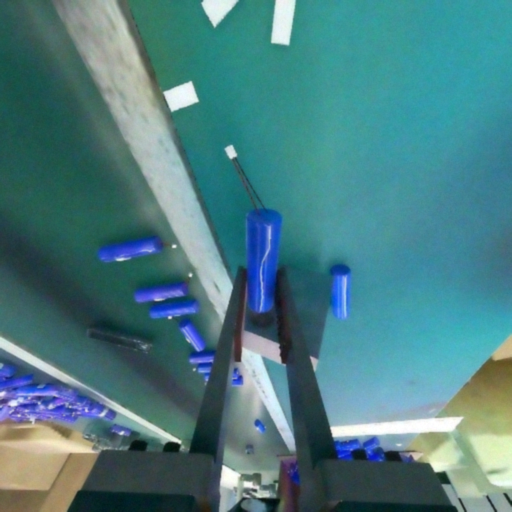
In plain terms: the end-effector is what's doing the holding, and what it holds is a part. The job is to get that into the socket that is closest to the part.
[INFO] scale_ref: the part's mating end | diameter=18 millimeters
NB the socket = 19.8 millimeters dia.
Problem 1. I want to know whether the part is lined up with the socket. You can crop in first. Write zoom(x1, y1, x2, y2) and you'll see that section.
zoom(190, 230, 330, 370)
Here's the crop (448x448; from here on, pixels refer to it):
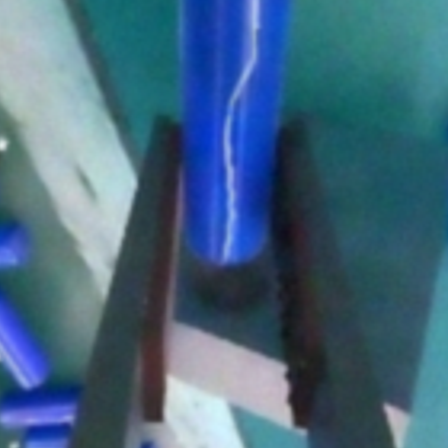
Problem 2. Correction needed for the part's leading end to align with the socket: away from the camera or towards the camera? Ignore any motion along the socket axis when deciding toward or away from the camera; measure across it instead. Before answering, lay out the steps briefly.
Leading end at (225, 233), socket at (229, 273)
Gap along the axis ≈ 10.2 mm
Pushed straight in, it lands at (226, 263)
Its miss has a component of 10.8 px away from the camera
Scale that way ≈ 3.63 px/mm
Offset = 10.8 / 3.63 = 3.0 mm
Answer: towards
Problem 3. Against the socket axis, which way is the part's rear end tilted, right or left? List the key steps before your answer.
Leading end at (225, 233)
50 mm back along its center line: (232, 42)
If it were straight, that would be at (215, 41)
The difference has a component of 16.5 px right
At about 5.79 px/mm, that's 16.5 / 5.79 = 2.8 mm
Its rear end leans asin(2.8 / 50) = 3° that way, so its leading end points left
Answer: right
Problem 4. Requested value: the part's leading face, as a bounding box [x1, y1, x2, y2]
[184, 203, 266, 268]
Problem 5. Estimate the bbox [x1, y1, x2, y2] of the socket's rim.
[185, 239, 274, 312]
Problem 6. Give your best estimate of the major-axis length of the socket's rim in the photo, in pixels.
88
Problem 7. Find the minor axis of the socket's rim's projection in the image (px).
73
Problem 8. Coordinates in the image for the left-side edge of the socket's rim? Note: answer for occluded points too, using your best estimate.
(185, 275)
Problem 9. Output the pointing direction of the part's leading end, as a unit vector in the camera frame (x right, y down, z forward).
[-0.01, 0.80, 0.60]
